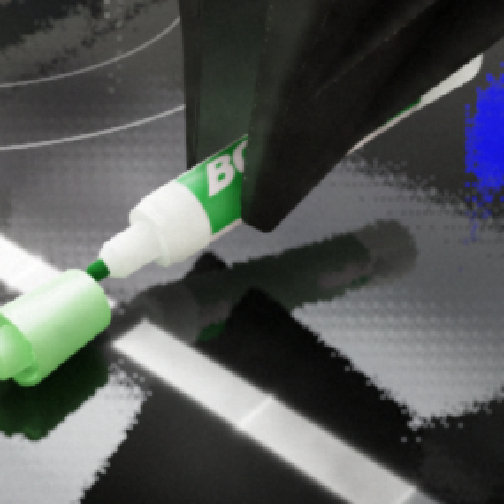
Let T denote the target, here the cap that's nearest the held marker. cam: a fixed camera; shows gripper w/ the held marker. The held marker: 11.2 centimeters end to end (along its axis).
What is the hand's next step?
Tilt the held marker's back end 16° away from the camera, pivoting on its leading end. Move the held marker 4.0 mm down in the image and 3.1 mm toward the camera. Then push it straight in.

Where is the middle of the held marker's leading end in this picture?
(83, 280)

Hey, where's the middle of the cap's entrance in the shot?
(86, 299)

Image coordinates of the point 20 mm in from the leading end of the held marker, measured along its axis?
(152, 236)

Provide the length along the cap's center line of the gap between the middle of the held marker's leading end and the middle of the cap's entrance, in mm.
3.9

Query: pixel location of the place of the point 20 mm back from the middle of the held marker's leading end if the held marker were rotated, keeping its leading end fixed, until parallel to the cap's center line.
(142, 241)

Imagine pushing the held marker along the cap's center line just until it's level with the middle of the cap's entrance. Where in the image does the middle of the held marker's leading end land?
(70, 288)

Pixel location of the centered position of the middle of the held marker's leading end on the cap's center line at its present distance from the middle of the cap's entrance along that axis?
(98, 291)
